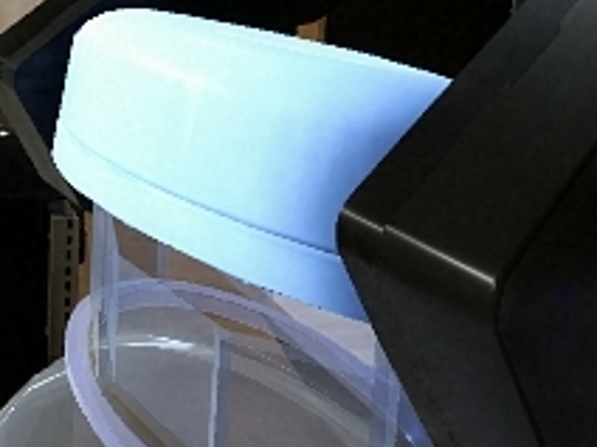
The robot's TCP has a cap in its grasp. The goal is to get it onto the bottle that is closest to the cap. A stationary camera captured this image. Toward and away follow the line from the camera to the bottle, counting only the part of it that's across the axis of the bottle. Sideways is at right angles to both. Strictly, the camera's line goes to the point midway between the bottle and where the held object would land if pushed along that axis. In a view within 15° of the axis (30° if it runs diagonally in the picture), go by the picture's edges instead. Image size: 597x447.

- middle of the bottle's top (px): (252, 253)
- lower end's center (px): (242, 216)
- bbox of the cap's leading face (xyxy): [52, 142, 512, 344]
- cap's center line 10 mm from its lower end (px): (259, 107)
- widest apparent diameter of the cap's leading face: 489 px
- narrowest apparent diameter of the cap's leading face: 102 px
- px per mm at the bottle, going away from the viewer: 5.8
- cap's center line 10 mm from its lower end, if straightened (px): (247, 110)
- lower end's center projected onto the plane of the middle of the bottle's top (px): (240, 248)

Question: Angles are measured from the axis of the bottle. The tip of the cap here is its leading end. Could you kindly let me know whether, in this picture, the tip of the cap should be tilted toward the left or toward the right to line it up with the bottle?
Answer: The tip should be tilted toward the right.

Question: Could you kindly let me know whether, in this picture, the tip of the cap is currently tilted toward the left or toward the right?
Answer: The tip is tilted toward the left.

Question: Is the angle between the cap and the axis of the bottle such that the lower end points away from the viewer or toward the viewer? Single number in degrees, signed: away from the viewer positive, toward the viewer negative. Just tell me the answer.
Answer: -12
